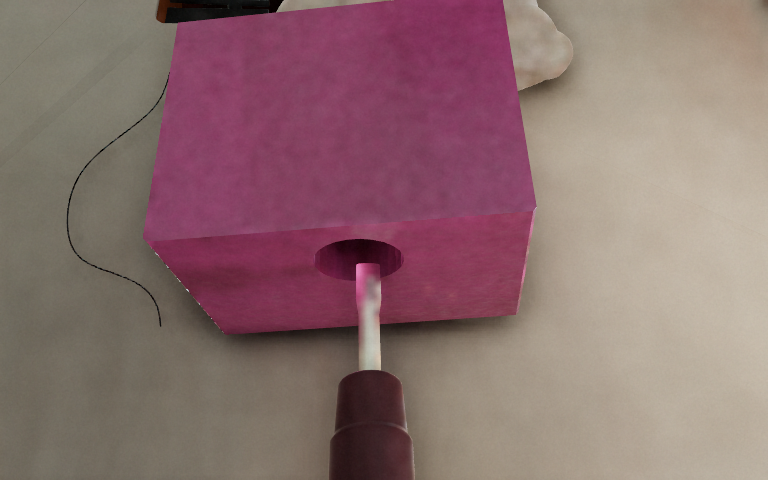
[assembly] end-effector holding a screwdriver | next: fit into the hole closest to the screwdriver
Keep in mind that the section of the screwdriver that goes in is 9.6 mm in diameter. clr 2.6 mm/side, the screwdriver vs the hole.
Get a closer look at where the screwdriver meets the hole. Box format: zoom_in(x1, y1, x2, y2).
zoom_in(210, 160, 500, 450)
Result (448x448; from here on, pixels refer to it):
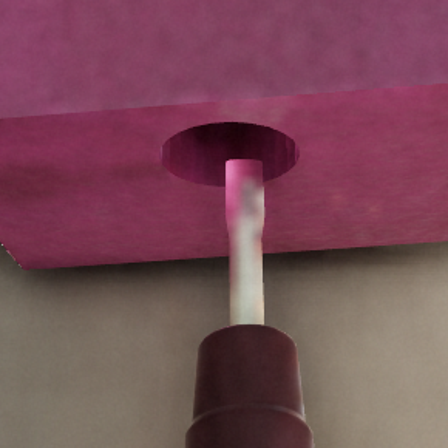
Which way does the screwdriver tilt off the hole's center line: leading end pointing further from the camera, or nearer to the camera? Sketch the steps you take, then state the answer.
If it were straight, the screwdriver would be seen about 63° from end-on
It's seen about 51° from end-on
Its back end leans 63 - 51 = 12° nearer to the camera, so its leading end points further from the camera
Final answer: Further
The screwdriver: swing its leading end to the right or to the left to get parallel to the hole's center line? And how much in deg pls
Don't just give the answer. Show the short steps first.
Leading end at (244, 161)
20 mm back along its center line: (246, 327)
If it were straight, that would be at (248, 346)
The difference has a component of 1.0 px to the left
At about 10.54 px/mm, that's 1.0 / 10.54 = 0.1 mm
Its back end leans asin(0.1 / 20) = 0° that way
Final answer: 0°
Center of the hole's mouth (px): (229, 156)
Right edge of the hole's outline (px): (299, 154)
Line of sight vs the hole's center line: 63°
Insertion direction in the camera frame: [-0.03, -0.87, 0.49]
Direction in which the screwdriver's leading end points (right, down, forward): [-0.03, -0.75, 0.66]
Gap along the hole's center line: 0.5 mm
